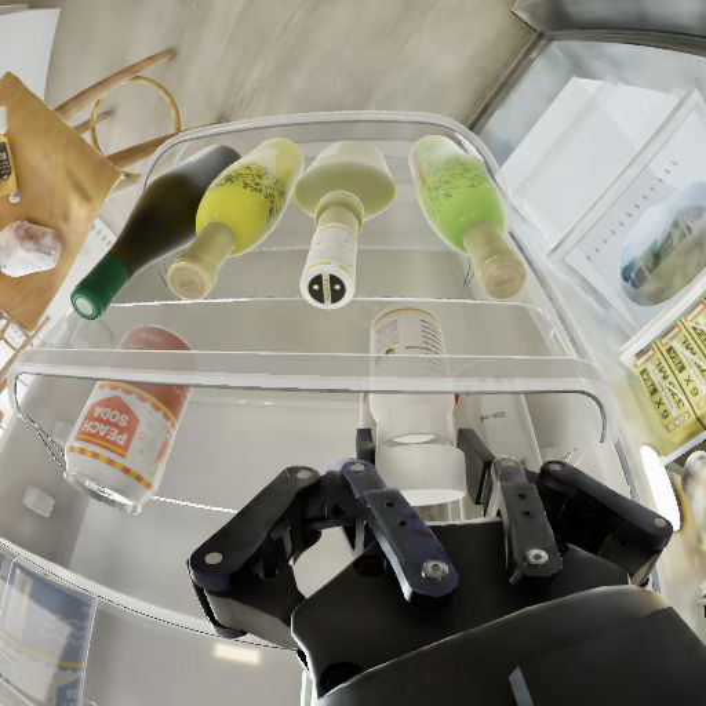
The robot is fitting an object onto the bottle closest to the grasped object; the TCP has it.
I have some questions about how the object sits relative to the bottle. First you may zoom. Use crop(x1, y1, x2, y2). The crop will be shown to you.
crop(340, 390, 480, 530)
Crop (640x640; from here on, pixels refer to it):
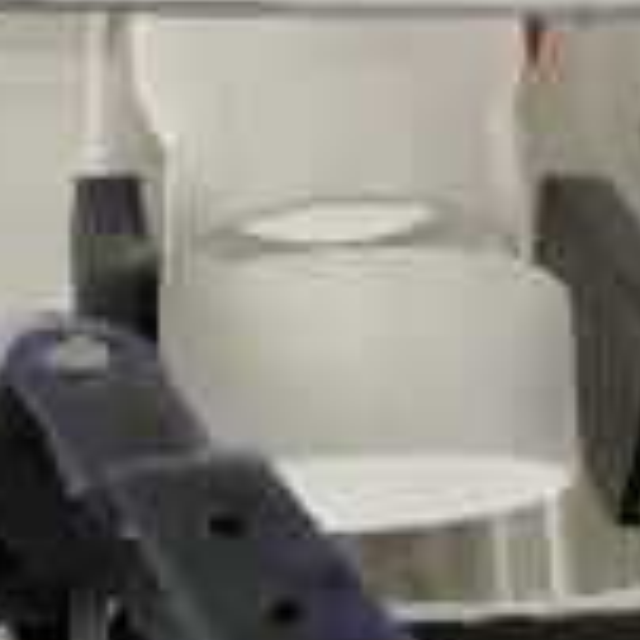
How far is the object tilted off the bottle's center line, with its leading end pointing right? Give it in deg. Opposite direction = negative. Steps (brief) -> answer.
Leading end at [348, 317]
10 mm back along its center line: [351, 413]
If it were straight, that would be at [352, 408]
The difference has a component of 1.0 px left
At about 10.28 px/mm, that's 1.0 / 10.28 = 0.1 mm
Its tail end leans asin(0.1 / 10) = 1° that way, so its leading end points right
So: 1
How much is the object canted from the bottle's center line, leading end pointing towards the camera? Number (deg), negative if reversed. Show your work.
Leading end at [348, 317]
10 mm back along its center line: [351, 413]
If it were straight, that would be at [352, 408]
The difference has a component of 6.4 px away from the camera
At about 3.84 px/mm, that's 6.4 / 3.84 = 1.7 mm
Its tail end leans asin(1.7 / 10) = 10° that way, so its leading end points towards the camera
So: 10
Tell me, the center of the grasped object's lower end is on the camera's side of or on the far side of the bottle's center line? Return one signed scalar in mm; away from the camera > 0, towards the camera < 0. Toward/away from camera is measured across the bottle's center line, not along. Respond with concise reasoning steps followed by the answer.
Leading end at [348, 317], bottle at [345, 288]
Gap along the axis ≈ 5.5 mm
Pushed straight on, it lands at [345, 268]
Its miss has a component of 19.4 px towards the camera
Scale that way ≈ 4.38 px/mm
Offset = 19.4 / 4.38 = 4.4 mm
So: -4.4
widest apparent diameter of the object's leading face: 441 px
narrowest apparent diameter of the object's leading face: 123 px
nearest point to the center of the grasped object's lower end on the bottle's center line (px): [348, 335]
